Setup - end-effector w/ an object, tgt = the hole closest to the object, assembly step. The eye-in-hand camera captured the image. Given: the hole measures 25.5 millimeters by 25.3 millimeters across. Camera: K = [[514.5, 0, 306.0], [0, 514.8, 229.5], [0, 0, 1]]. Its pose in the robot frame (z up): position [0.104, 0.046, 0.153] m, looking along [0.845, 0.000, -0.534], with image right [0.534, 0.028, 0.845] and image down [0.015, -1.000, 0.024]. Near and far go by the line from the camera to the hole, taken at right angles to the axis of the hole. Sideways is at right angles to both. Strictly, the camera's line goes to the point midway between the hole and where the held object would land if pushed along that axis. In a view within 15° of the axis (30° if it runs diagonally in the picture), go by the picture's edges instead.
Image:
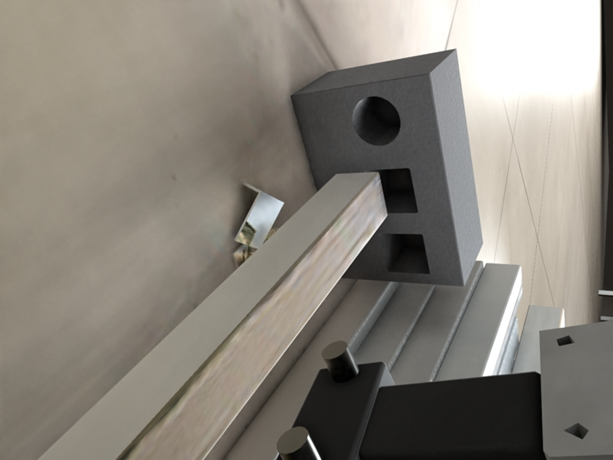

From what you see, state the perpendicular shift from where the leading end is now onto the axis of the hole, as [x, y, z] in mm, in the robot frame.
[6.2, -10.4, 2.1]

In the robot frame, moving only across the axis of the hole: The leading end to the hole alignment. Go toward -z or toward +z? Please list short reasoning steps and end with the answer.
Move to the right ≈ 10.2 mm, along [0.37, -0.62, 0.69]
Move away from the viewer ≈ 6.9 mm, along [0.35, -0.60, -0.72]
z: 10.2 × 0.69 + 6.9 × -0.72 = 2.1 mm
Final answer: +z

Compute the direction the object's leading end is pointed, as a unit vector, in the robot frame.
[0.87, 0.50, -0.01]

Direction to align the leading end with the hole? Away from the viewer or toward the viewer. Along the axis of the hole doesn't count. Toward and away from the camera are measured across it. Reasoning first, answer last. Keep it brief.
Leading end at [361, 195], hole at [390, 191]
Gap along the axis ≈ 28.1 mm
Pushed straight in, it lands at [382, 170]
Its miss has a component of 11.3 px toward the viewer
Scale that way ≈ 1.63 px/mm
Offset = 11.3 / 1.63 = 6.9 mm
Final answer: away

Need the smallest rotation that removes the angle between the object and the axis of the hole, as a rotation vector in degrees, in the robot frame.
[0, -1, 1]

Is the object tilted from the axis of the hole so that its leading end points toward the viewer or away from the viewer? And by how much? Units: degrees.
1° away

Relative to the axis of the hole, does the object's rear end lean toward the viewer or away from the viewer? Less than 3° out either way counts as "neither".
neither
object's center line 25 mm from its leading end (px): [339, 219]
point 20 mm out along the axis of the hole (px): [376, 209]
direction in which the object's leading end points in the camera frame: [0.47, -0.48, 0.74]
